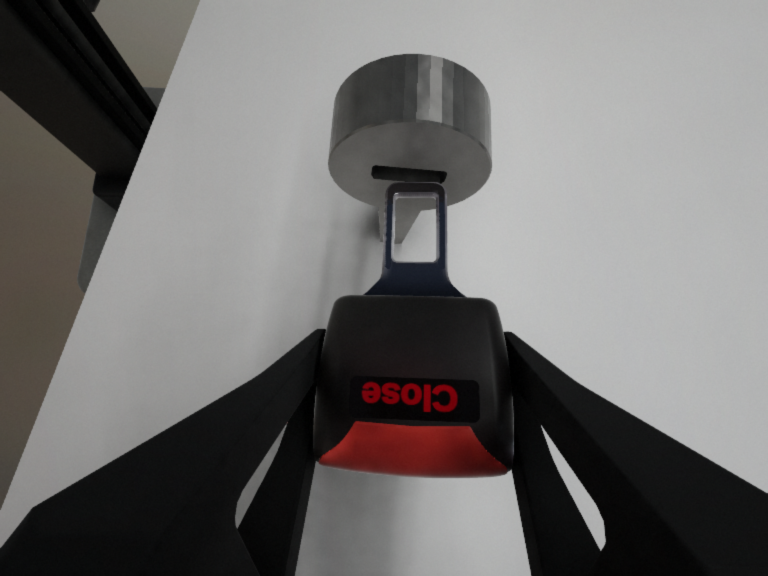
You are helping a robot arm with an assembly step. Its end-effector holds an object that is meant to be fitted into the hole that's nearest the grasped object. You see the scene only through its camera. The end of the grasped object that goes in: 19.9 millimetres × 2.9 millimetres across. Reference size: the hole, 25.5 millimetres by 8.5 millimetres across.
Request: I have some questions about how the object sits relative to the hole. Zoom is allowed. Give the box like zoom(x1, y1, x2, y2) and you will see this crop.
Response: zoom(260, 50, 580, 370)
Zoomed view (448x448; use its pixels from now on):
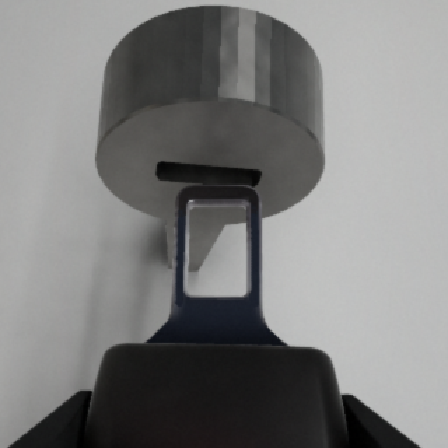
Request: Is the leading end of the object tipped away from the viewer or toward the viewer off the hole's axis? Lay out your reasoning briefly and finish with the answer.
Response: If it were straight, the object would be seen about 60° from end-on
It's seen about 57° from end-on
Its tail end leans 60 - 57 = 3° toward the viewer, so its leading end points away from the viewer
Answer: away
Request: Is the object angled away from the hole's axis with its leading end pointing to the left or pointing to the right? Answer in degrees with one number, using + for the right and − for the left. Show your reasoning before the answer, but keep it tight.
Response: Leading end at [218, 186]
50 mm back along its center line: [214, 396]
If it were straight, that would be at [211, 398]
The difference has a component of 3.0 px to the right
At about 4.8 px/mm, that's 3.0 / 4.8 = 0.6 mm
Its tail end leans asin(0.6 / 50) = 1° that way, so its leading end points to the left
Answer: -1
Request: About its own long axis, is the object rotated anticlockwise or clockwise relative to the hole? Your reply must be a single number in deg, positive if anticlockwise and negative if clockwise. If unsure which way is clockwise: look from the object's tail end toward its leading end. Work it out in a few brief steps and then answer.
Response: Across its leading end, its midline runs from [180, 186] to [256, 186]
Matched to the hole, that would run from [181, 183] to [255, 189]
So it's rolled about 8° anticlockwise
Answer: +8
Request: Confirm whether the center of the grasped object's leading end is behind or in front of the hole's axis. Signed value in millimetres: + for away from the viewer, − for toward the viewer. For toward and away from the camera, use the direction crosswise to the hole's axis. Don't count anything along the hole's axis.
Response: -3.5
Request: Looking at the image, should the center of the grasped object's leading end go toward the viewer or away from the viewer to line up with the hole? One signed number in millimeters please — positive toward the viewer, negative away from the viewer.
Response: -3.5
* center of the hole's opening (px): [208, 175]
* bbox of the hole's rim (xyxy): [155, 162, 261, 187]
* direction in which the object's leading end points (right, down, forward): [0.04, -0.95, 0.31]
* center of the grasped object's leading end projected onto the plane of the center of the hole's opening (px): [219, 167]
